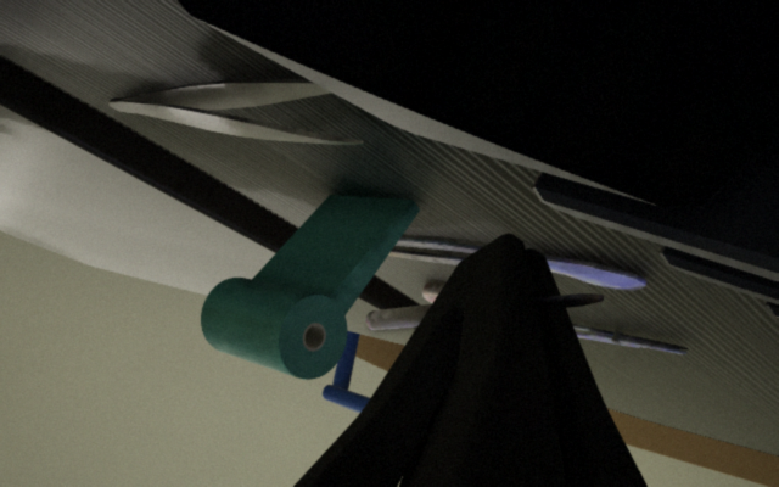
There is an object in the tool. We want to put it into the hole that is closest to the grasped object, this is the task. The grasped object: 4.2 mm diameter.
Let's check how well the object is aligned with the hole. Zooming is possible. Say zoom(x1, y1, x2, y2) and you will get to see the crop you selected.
zoom(210, 160, 480, 430)
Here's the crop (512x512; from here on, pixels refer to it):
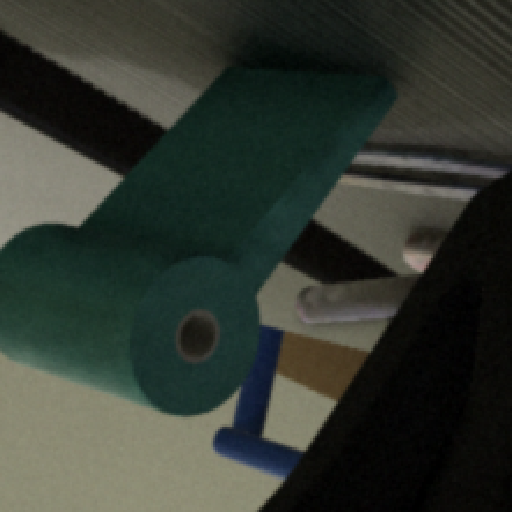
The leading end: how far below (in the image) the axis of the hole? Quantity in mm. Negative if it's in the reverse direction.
-7
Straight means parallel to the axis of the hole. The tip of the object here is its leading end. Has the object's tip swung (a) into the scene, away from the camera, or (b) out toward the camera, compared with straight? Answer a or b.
a
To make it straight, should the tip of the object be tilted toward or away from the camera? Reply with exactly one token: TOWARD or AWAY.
TOWARD
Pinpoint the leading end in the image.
(310, 304)
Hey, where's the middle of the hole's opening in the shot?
(197, 336)
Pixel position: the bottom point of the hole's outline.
(192, 357)
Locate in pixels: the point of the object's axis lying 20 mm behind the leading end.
(394, 296)
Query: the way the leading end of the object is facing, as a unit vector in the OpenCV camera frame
[-0.44, 0.13, 0.89]
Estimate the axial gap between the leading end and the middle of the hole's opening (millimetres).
19 mm
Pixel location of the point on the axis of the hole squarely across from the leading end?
(300, 364)
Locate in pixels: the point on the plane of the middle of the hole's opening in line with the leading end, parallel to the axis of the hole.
(206, 281)
